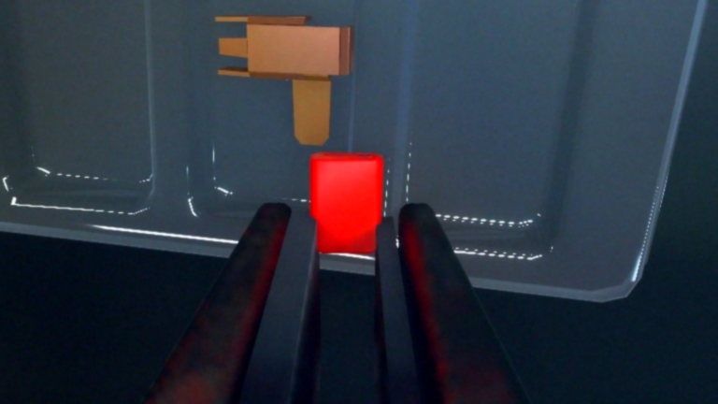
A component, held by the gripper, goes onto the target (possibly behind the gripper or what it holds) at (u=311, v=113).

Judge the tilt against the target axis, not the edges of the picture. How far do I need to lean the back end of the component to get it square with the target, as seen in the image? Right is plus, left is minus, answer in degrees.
-7.9°
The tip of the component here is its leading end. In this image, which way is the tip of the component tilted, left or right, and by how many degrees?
Left, 7.9 degrees
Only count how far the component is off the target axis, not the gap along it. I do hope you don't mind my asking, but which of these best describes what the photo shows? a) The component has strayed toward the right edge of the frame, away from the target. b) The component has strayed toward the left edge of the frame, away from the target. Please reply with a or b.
a
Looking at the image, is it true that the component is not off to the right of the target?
No
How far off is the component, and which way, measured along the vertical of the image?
9 mm toward the bottom
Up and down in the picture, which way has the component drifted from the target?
Down
